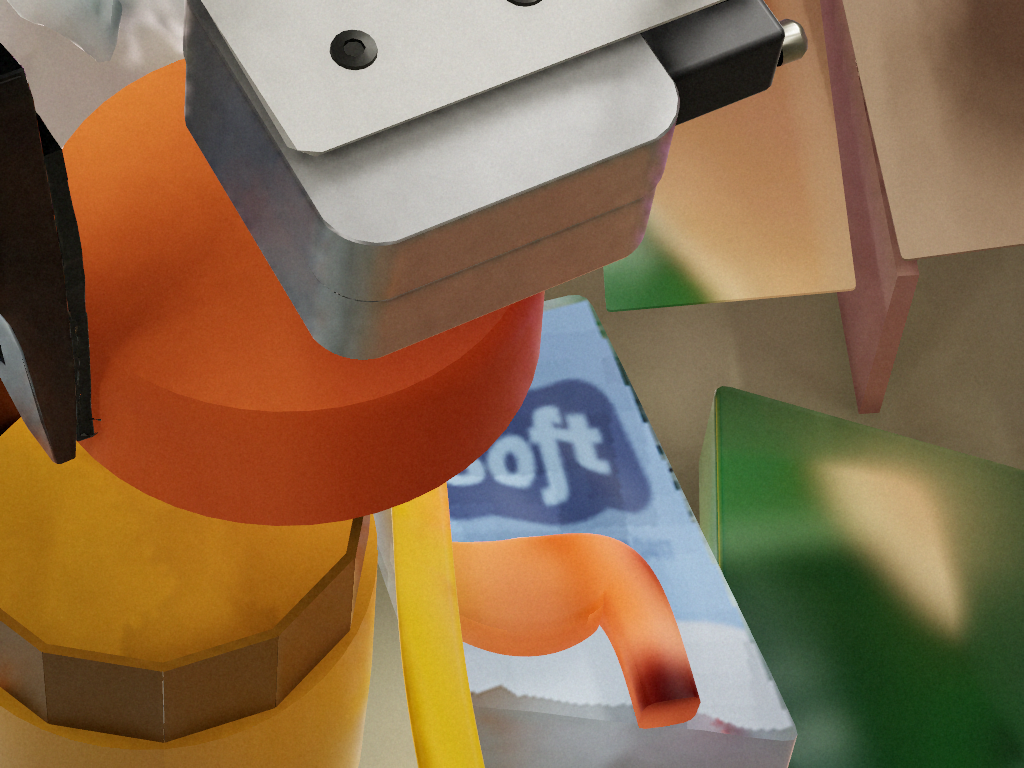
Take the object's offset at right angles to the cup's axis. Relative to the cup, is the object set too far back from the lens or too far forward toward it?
Too far back from the lens, 14.3 mm.
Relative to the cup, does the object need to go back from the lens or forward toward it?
Forward toward the lens, 14.3 mm.
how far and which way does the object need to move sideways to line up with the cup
19.6 mm left
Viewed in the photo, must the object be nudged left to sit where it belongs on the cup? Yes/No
Yes
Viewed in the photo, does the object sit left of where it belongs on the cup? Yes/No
No
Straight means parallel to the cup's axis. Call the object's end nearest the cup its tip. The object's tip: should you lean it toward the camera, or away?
away
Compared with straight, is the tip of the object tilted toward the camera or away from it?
The tip is tilted 5° toward the camera.
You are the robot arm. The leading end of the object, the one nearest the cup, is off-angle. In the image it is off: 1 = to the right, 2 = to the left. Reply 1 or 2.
1
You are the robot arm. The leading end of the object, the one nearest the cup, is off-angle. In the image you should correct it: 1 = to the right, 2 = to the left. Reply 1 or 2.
2
